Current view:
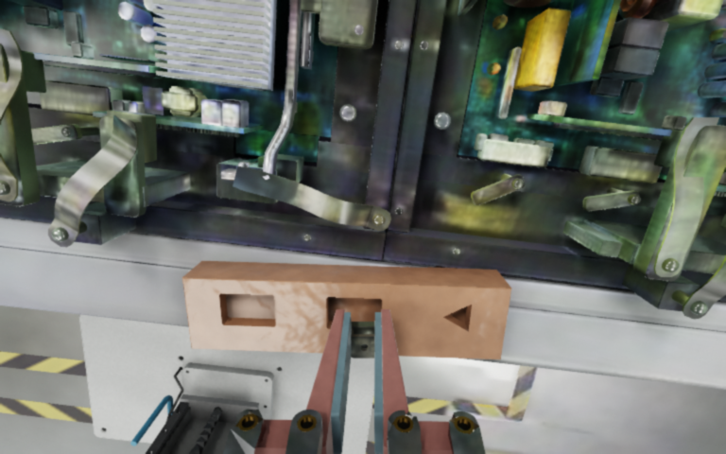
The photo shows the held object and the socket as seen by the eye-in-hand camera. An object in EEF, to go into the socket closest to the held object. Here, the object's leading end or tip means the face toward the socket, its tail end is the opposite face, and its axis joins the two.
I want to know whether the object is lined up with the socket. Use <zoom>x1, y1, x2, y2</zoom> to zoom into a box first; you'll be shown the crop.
<zoom>290, 240, 430, 380</zoom>
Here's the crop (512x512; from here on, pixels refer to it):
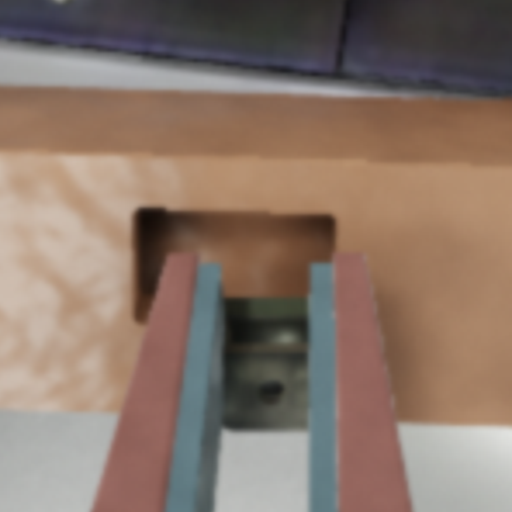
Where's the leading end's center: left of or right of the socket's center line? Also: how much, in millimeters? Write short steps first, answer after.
Leading end at (255, 337), socket at (233, 270)
Gap along the axis ≈ 4.6 mm
Pushed straight in, it lands at (256, 319)
Its miss has a component of 26.2 px right
Scale that way ≈ 6.87 px/mm
Offset = 26.2 / 6.87 = 3.8 mm
Answer: Right, 3.8 mm
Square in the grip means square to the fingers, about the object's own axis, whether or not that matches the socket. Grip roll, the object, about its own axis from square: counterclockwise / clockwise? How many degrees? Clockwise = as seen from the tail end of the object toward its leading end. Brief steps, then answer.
Across its leading end, its midline runs from (174, 337) to (336, 336)
Square in the fingers, that would run from (174, 336) to (336, 337)
So it's rolled about 1° counterclockwise
Answer: Counterclockwise, 1°
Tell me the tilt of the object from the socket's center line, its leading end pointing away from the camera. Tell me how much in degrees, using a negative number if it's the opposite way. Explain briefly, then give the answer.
If it were straight, the object would be seen about 33° from end-on
It's seen about 33° from end-on
Its tail end leans 33 - 33 = 0°
Answer: 0
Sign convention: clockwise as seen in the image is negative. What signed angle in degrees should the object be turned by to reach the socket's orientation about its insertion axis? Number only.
-3
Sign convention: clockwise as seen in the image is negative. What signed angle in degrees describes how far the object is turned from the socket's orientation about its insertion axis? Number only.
3
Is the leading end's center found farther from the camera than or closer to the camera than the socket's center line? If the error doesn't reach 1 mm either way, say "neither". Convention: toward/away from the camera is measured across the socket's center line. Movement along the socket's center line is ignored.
Farther
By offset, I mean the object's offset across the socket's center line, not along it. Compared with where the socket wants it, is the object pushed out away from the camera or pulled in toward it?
Pushed out
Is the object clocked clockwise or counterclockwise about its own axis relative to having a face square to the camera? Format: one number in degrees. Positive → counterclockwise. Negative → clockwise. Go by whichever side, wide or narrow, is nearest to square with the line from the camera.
5
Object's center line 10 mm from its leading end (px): (251, 378)
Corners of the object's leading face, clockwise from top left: (172, 297), (335, 296), (336, 376), (176, 376)
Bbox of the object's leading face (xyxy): [172, 296, 336, 376]
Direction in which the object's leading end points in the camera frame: [0.03, -0.28, 0.96]
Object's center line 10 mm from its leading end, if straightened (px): (252, 378)
